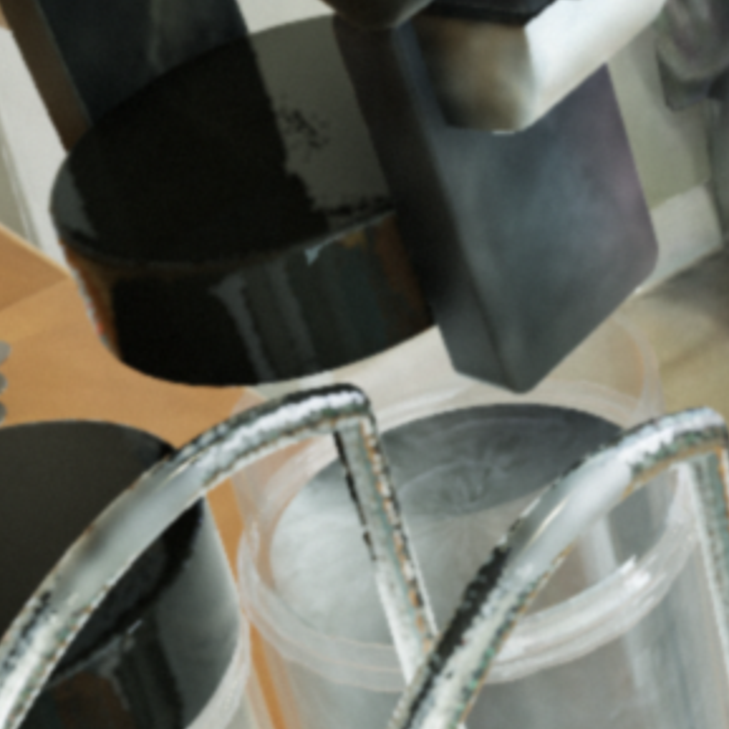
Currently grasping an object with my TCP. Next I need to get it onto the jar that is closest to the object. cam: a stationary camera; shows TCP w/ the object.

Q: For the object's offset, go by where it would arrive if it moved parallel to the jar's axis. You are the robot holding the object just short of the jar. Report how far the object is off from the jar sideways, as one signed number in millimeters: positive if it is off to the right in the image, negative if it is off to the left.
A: -7.2 mm
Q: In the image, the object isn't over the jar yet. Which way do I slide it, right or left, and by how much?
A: Right, 7.2 mm
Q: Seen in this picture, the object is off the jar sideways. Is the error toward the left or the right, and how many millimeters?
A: Toward the left, 7.2 mm
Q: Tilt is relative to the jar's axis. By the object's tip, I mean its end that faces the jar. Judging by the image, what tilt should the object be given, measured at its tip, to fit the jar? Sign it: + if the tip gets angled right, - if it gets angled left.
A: -4.0°
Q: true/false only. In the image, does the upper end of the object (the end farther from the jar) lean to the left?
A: true
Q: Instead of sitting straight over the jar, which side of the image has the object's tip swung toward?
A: Right
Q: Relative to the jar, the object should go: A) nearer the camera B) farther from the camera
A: A
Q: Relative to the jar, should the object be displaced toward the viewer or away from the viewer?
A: Toward the viewer
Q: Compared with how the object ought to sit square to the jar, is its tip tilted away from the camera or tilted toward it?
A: Away from the camera
